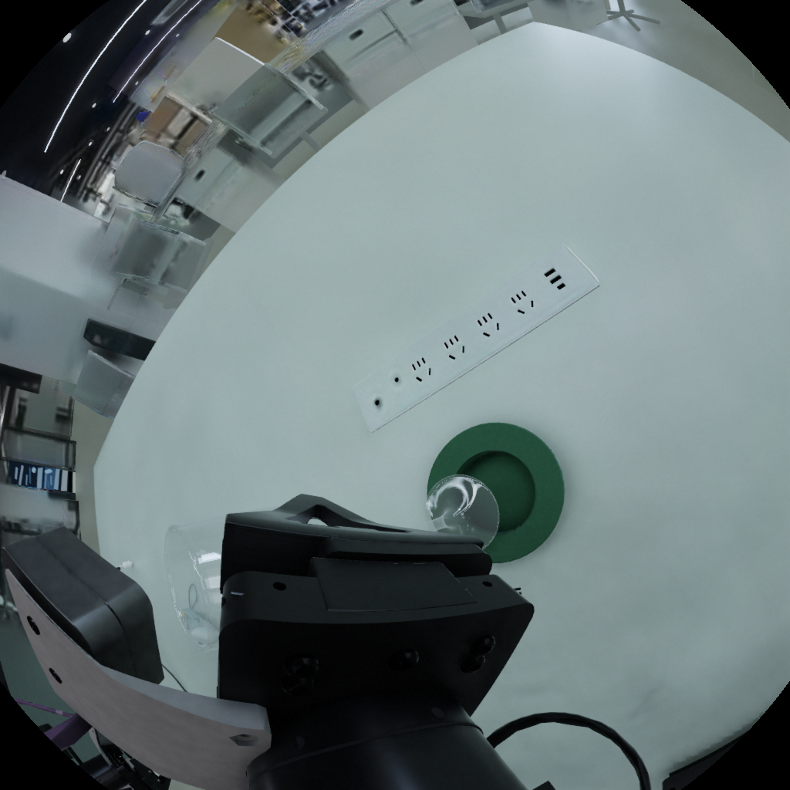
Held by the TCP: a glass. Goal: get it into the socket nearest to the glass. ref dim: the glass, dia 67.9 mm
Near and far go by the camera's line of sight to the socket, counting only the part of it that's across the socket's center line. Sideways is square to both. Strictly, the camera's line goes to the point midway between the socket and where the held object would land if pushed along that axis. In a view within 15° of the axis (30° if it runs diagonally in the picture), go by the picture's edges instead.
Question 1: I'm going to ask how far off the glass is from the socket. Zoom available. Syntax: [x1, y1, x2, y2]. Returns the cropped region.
[320, 350, 570, 600]
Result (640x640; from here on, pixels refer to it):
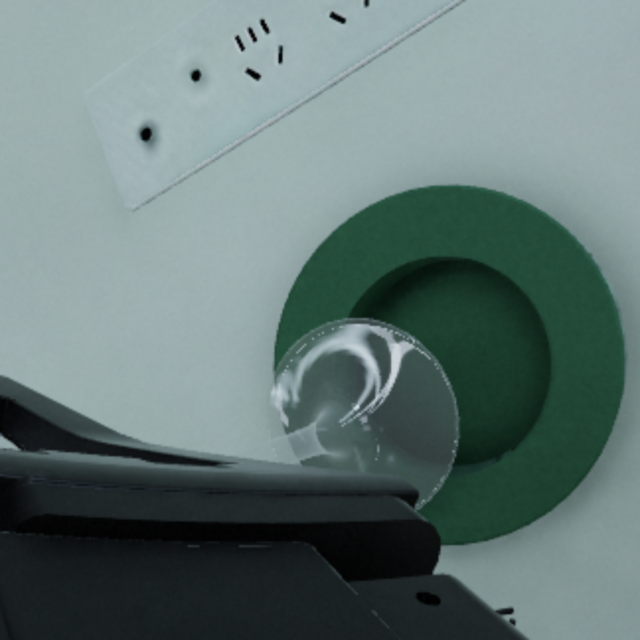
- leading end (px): (360, 422)
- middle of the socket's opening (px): (440, 367)
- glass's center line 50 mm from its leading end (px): (277, 453)
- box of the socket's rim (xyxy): [335, 256, 551, 477]
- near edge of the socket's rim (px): (545, 328)
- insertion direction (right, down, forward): [0.50, 0.20, 0.84]
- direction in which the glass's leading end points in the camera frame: [0.61, 0.13, 0.78]
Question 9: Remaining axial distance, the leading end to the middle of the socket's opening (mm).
Can't tell exactly from nearly end-on: probably 2 to 32 mm. A side view would settle it.
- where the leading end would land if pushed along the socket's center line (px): (375, 417)
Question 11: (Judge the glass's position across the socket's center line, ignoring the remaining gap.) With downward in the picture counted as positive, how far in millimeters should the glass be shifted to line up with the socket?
-8.8 mm
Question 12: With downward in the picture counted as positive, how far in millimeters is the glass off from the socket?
+8.8 mm
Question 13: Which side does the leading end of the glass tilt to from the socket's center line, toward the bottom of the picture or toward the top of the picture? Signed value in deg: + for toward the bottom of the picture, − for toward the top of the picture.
-1
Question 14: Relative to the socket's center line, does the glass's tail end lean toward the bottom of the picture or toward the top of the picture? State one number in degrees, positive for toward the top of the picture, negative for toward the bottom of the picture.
-1
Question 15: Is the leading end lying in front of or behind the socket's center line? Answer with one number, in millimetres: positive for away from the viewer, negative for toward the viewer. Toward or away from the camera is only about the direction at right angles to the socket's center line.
26.5
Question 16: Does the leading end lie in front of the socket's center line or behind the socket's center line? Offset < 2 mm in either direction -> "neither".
behind
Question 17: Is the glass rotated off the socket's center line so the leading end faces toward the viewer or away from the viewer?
toward
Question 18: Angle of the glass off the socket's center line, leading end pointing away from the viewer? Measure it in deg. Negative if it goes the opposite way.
-8
